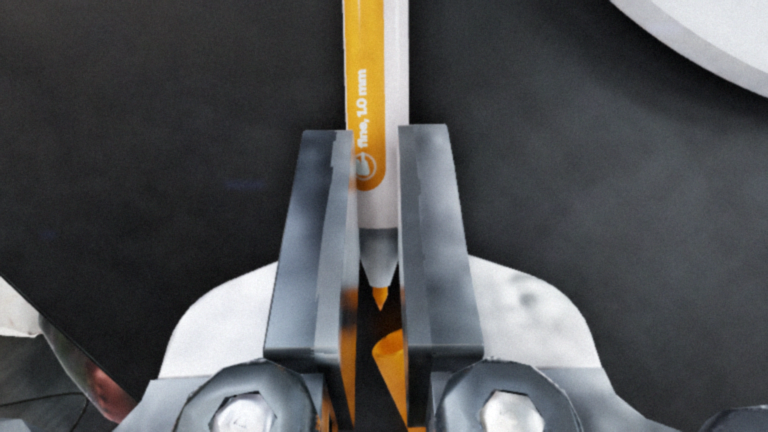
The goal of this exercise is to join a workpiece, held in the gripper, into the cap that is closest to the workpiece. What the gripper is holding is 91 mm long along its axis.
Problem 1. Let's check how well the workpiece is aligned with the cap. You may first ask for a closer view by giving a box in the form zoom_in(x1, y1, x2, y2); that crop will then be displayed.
zoom_in(200, 162, 470, 432)
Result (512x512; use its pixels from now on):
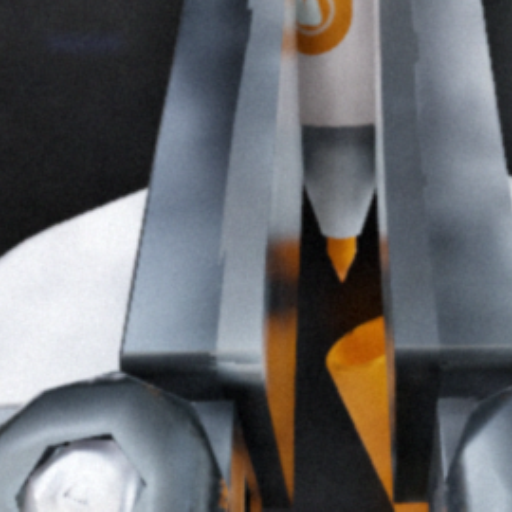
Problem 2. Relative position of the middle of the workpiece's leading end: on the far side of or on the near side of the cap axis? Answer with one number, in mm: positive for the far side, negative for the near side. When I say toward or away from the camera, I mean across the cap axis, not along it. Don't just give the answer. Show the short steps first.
Leading end at (342, 283), cap at (373, 340)
Gap along the axis ≈ 7.8 mm
Pushed straight in, it lands at (375, 354)
Its miss has a component of 13.8 px to the near side
Scale that way ≈ 4.22 px/mm
Offset = 13.8 / 4.22 = 3.3 mm
Answer: -3.3
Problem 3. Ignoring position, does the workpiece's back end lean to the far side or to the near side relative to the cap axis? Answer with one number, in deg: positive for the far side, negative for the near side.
-4
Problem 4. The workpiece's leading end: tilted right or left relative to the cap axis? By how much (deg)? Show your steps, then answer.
Leading end at (342, 283)
20 mm back along its center line: (338, 72)
If it were straight, that would be at (252, 91)
The difference has a component of 84.9 px right
At about 11.04 px/mm, that's 84.9 / 11.04 = 7.7 mm
Its back end leans asin(7.7 / 20) = 23° that way, so its leading end points left
Answer: 23° left
